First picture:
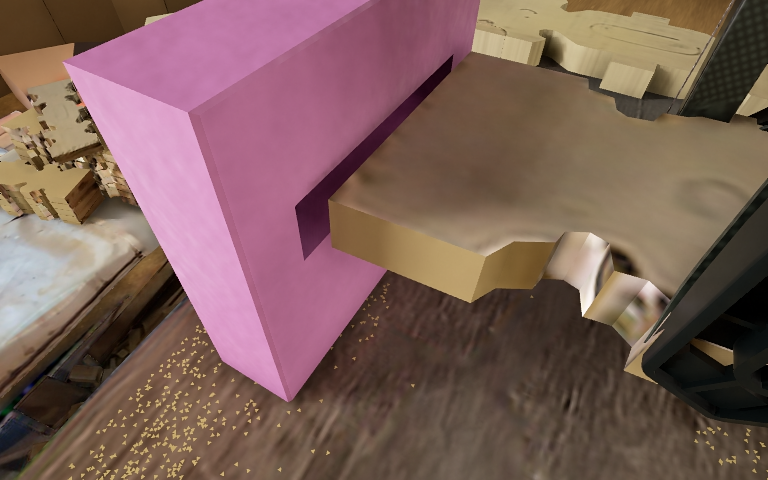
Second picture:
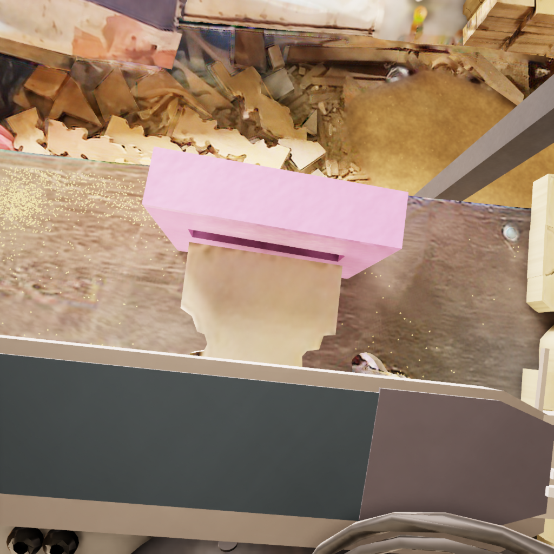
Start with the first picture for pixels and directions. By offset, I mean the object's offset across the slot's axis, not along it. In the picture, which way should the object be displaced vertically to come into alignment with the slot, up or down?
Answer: Down
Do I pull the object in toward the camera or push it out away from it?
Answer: Push it out away from the camera, 2.2 mm.
